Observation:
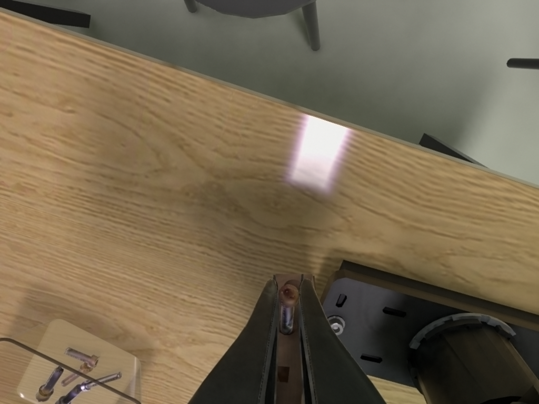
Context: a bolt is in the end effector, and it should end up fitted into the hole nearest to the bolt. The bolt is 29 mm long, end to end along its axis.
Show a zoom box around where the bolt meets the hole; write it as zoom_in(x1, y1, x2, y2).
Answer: zoom_in(220, 280, 320, 380)
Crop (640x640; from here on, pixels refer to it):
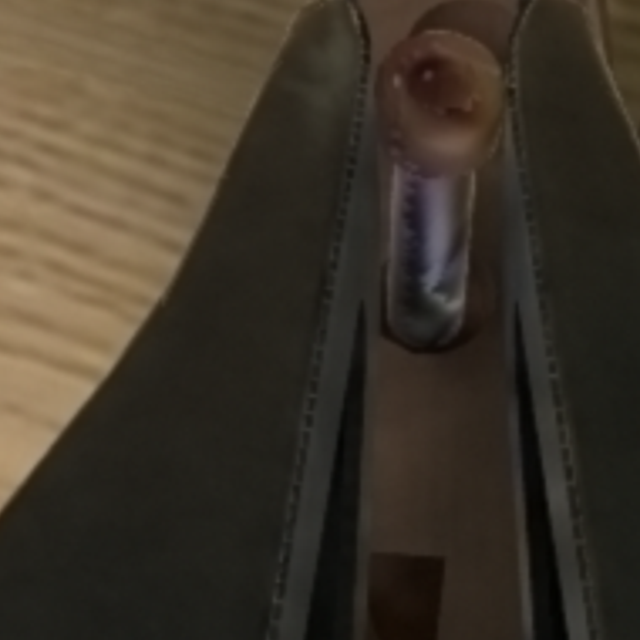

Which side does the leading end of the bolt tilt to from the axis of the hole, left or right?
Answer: left

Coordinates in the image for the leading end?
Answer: x=425, y=317

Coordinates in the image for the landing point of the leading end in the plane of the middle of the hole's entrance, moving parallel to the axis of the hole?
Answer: x=429, y=334

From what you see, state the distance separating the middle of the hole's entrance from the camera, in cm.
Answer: 19.1 cm

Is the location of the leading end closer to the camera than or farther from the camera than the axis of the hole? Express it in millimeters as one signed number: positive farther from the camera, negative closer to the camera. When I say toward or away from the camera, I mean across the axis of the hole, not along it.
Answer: -3

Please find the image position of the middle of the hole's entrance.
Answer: x=431, y=296

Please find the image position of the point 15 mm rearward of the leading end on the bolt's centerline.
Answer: x=431, y=199

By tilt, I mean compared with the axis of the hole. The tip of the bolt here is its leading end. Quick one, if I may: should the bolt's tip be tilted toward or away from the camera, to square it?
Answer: Toward

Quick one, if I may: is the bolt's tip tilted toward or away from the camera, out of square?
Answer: Away
